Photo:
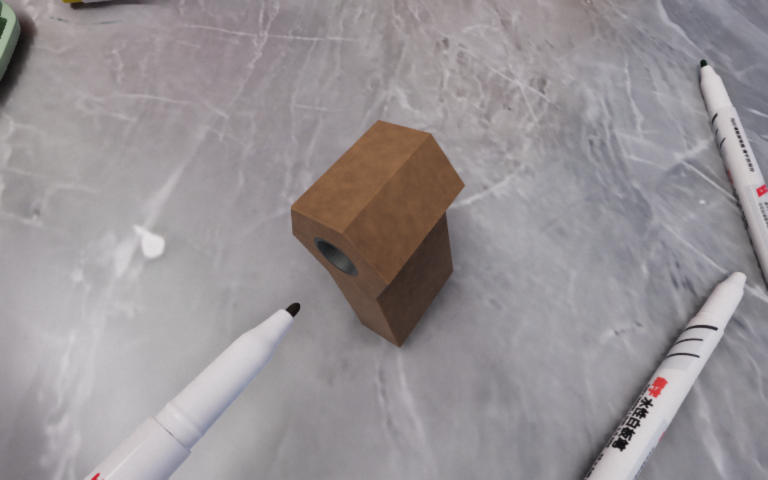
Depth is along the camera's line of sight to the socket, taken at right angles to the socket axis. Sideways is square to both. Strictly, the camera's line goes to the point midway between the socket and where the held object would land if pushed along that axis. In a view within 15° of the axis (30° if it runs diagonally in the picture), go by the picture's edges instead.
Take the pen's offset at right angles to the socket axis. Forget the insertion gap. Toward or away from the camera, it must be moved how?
Toward the camera
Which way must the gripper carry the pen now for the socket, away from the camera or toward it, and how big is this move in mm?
Toward the camera, 3 mm.
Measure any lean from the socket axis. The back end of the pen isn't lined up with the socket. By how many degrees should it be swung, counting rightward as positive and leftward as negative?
+3°
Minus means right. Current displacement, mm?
-1 mm
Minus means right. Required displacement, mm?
1 mm
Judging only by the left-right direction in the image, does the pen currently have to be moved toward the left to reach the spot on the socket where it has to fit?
Yes
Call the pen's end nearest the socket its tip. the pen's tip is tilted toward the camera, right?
no
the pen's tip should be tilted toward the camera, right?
yes
